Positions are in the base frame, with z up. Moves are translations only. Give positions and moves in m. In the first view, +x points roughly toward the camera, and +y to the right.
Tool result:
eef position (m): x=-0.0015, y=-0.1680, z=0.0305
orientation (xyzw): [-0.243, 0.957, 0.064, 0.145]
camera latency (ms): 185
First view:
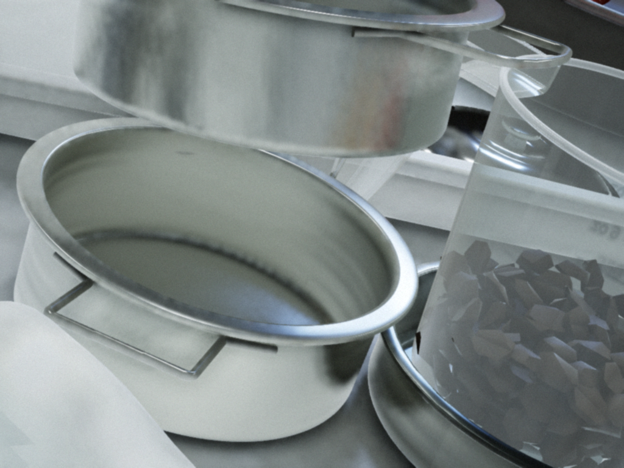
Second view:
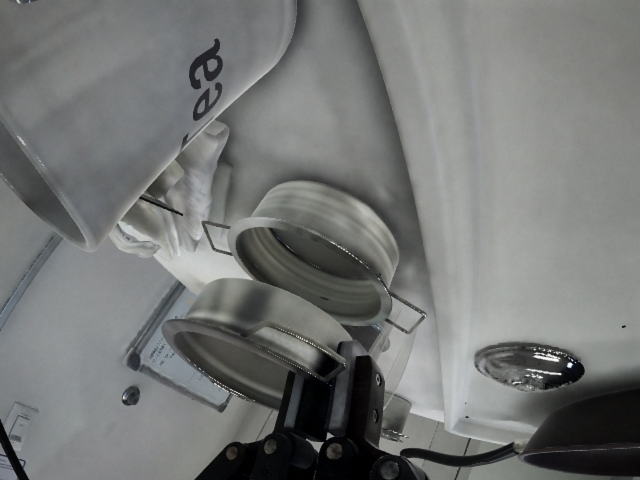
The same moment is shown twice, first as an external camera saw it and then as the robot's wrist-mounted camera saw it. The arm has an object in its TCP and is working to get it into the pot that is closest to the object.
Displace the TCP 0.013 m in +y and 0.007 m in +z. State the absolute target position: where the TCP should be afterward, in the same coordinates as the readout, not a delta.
x=-0.0015, y=-0.1550, z=0.0375

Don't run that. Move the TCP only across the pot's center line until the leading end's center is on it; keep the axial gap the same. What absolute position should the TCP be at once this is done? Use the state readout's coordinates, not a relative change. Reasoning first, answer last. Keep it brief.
Now at x=-0.0015, y=-0.1680, z=0.0305
Move by x=-0.0005, y=0.0010, z=0.0000
x: -0.0015 - 0.0005 = -0.0020
y: -0.1680 + 0.0010 = -0.1670
z: 0.0305 + 0.0000 = 0.0305
Answer: x=-0.0020, y=-0.1670, z=0.0305
